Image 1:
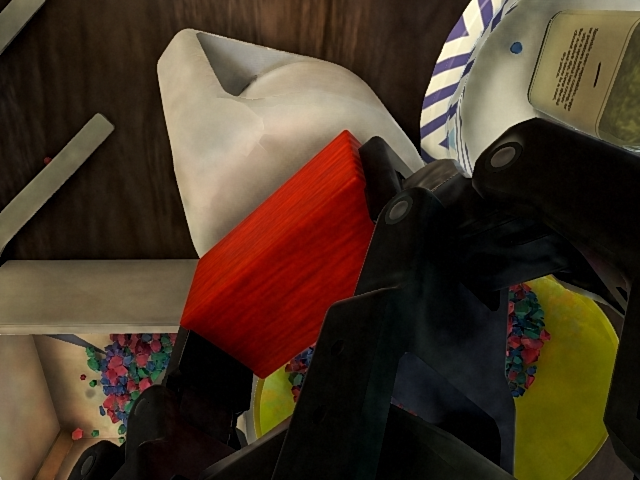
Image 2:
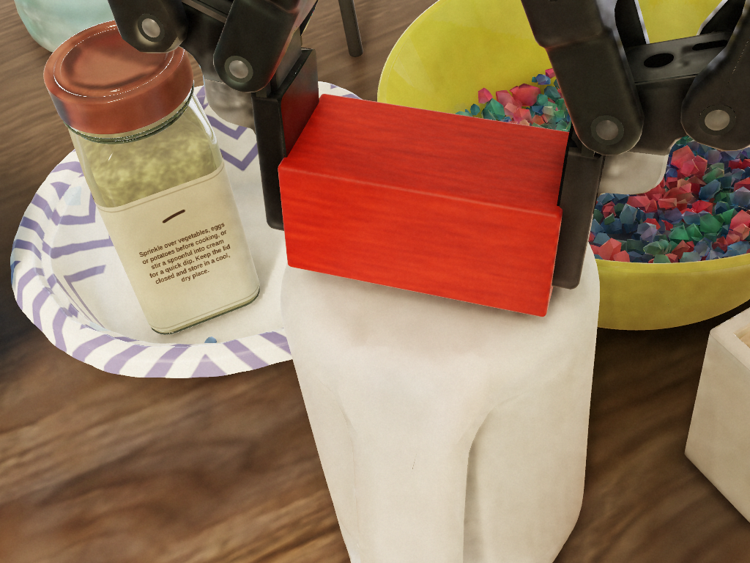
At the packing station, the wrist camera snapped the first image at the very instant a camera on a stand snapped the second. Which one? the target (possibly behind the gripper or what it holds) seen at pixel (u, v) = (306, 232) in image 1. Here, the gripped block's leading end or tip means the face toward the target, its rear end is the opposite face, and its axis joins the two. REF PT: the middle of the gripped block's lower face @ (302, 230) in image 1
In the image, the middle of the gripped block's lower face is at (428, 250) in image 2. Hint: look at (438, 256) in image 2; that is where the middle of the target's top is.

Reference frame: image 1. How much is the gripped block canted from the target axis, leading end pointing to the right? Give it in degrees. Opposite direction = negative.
-1
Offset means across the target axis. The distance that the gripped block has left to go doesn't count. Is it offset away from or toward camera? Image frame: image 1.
Toward
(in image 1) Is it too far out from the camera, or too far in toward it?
Too far in toward the camera, 3.0 mm.
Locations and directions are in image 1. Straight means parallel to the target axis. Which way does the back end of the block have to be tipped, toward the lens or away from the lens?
Toward the lens
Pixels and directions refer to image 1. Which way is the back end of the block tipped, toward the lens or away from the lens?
Away from the lens
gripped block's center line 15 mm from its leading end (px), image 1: (303, 259)
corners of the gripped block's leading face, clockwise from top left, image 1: (197, 259), (346, 126), (414, 198), (268, 312)
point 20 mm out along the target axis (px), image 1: (306, 263)
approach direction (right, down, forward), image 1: [-0.03, -0.43, 0.90]
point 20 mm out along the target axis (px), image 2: (432, 194)
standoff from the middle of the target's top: 4.8 mm
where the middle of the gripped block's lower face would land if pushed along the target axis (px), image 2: (430, 264)
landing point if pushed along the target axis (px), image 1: (302, 223)
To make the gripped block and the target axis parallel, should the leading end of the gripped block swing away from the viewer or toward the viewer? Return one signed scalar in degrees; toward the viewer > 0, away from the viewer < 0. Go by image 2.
-3
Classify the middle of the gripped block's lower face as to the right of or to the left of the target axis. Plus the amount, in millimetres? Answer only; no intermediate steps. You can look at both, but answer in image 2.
2.2 mm left
